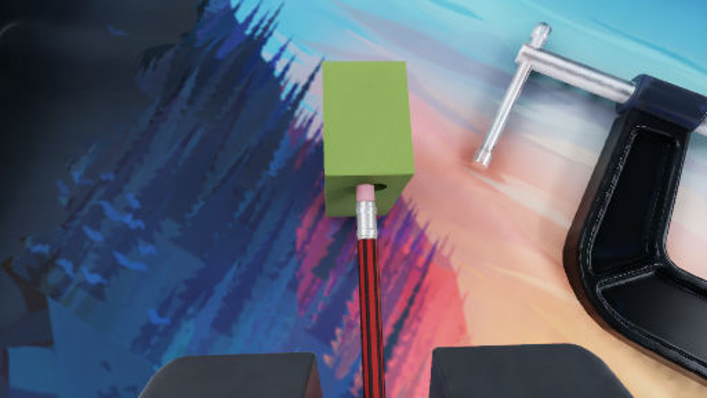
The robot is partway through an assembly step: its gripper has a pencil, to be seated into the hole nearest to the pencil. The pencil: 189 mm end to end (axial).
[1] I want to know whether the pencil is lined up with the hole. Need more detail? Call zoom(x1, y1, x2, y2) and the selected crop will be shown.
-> zoom(280, 150, 420, 290)
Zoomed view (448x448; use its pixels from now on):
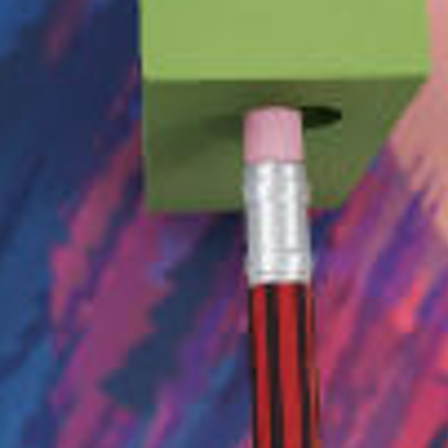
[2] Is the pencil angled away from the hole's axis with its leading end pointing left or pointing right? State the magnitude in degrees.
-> 0 degrees
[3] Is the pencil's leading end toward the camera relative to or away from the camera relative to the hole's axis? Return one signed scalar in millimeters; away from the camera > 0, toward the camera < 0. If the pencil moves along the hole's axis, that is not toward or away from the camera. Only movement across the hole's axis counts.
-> -6
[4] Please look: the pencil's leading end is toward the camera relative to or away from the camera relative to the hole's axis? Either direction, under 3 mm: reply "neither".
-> toward
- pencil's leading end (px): (272, 112)
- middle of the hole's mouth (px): (298, 117)
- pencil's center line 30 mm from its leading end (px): (283, 350)
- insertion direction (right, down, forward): [-0.04, -0.97, 0.25]
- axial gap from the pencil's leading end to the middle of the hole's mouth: 1 mm
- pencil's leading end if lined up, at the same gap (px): (298, 124)
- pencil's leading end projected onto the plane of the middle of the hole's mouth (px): (272, 105)
